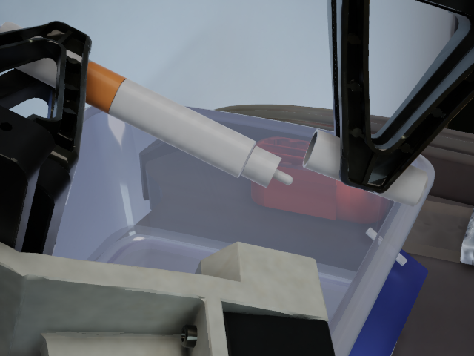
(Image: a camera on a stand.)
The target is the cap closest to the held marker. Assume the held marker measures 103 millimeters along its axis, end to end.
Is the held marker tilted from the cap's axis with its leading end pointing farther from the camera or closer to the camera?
closer
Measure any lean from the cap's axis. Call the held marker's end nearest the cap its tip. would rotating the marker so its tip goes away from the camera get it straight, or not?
yes
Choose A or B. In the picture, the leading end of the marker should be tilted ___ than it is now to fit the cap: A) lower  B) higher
B
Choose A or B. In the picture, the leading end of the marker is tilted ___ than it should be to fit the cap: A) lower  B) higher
A
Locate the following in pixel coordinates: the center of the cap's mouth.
[310, 148]
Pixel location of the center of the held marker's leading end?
[292, 182]
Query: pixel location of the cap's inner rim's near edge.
[313, 148]
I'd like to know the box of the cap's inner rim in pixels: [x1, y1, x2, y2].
[303, 131, 317, 164]
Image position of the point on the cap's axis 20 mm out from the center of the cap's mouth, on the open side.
[250, 125]
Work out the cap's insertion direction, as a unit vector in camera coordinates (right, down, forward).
[0.94, 0.35, 0.08]
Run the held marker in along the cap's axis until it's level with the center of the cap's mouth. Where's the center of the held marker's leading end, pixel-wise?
[297, 184]
